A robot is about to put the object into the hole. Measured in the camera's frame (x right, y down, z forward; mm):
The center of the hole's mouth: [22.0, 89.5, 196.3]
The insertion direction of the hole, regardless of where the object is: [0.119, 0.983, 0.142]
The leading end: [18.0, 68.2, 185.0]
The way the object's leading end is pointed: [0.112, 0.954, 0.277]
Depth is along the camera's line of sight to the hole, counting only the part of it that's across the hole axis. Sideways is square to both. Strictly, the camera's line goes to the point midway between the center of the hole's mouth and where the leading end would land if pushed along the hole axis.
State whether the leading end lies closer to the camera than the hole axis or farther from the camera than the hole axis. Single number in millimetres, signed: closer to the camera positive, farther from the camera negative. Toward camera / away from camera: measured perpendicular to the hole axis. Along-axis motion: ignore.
8.2

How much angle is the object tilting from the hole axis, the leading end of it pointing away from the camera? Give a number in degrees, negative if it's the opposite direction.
8

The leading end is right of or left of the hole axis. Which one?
left

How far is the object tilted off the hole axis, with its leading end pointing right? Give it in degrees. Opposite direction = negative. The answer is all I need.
-1
